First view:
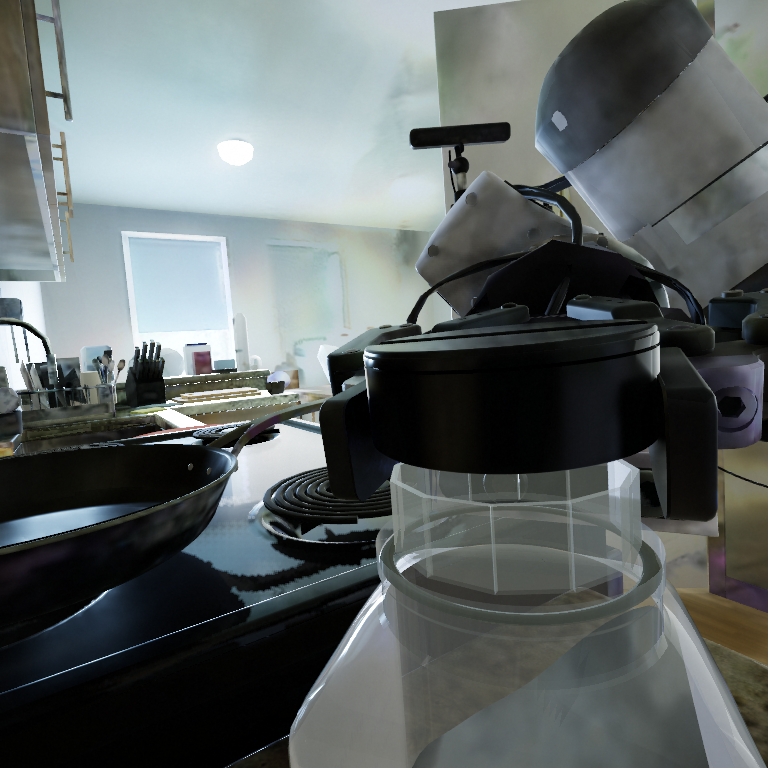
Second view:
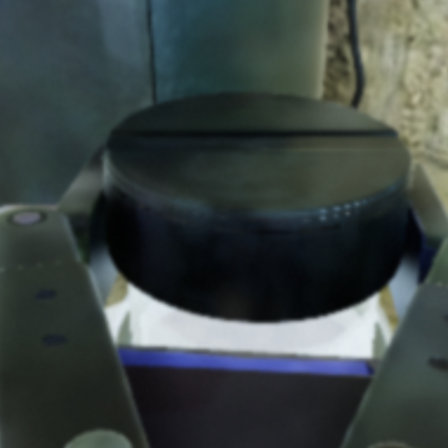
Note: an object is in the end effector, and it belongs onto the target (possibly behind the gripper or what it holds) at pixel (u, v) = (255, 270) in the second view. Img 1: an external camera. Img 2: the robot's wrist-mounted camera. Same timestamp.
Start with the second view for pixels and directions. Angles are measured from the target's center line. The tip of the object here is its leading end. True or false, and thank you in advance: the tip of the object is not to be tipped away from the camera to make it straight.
False

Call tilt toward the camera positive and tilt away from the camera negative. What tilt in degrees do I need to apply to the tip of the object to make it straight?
-5°

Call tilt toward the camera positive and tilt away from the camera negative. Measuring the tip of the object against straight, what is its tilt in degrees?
+5°
